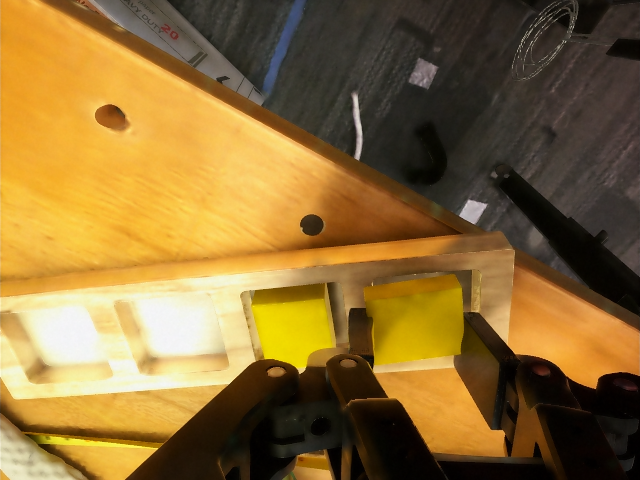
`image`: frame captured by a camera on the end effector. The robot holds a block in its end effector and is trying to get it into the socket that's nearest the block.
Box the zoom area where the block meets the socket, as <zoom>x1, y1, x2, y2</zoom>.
<zoom>290, 180, 530, 420</zoom>
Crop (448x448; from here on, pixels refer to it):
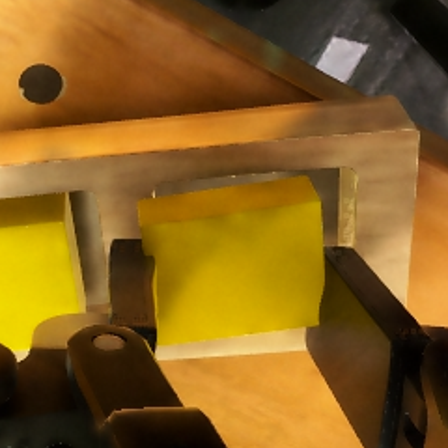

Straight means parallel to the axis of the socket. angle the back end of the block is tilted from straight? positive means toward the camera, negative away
+5°

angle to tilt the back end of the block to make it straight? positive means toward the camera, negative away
-5°

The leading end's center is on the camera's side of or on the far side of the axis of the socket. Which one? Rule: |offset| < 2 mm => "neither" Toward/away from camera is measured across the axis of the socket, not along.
Camera's side

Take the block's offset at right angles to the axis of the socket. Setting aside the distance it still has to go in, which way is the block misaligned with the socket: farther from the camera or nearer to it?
Nearer

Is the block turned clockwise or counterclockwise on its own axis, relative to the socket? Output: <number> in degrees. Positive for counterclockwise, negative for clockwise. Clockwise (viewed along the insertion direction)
3

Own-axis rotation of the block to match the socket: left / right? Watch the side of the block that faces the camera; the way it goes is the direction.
Right

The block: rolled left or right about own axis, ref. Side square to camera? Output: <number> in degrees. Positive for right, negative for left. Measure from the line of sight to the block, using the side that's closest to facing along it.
8

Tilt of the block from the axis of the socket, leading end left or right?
Left

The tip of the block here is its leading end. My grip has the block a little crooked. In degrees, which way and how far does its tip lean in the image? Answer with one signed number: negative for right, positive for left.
2°

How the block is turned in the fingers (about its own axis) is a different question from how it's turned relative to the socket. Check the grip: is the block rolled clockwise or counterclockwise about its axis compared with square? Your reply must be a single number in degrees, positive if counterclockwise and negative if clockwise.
12
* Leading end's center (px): [227, 247]
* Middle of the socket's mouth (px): [255, 253]
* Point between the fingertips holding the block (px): [226, 282]
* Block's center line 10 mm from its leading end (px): [235, 275]
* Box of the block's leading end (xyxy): [133, 173, 317, 315]
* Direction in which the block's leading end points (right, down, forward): [0.03, -0.36, 0.93]
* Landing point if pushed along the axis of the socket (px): [220, 219]
